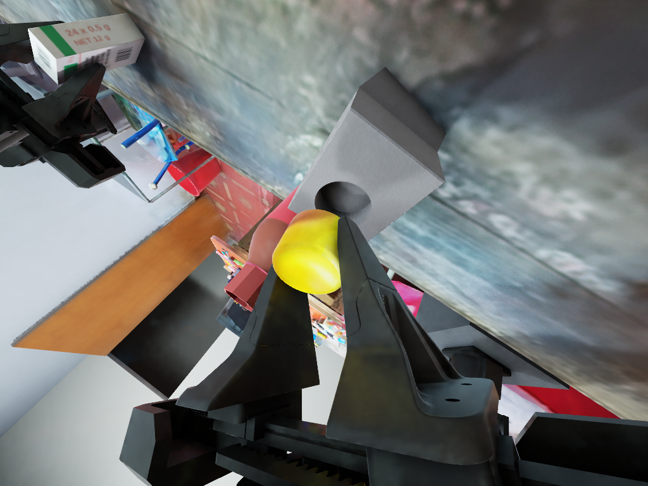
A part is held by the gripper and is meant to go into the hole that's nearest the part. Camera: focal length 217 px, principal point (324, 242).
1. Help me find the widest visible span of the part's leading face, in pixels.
63
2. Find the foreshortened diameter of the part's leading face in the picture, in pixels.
47
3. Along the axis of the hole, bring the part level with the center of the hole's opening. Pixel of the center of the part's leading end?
(331, 202)
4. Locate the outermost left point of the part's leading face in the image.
(291, 225)
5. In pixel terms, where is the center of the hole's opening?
(342, 206)
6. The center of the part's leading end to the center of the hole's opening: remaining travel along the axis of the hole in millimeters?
28 mm
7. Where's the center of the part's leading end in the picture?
(321, 234)
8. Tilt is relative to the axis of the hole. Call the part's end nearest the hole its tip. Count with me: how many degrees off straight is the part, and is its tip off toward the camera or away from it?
6 degrees, away from the camera.
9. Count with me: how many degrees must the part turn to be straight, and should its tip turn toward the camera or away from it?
6 degrees, toward the camera.
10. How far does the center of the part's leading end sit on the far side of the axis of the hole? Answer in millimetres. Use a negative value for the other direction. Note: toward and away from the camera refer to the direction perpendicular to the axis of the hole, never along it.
-1
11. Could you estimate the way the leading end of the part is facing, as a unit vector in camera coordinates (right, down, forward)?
[0.22, -0.66, 0.72]
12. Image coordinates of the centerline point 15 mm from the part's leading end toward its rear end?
(313, 254)
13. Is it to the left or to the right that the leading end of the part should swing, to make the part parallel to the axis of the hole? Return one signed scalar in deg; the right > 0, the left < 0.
-2
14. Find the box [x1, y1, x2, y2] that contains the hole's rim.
[314, 181, 371, 227]
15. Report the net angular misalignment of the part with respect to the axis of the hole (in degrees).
6
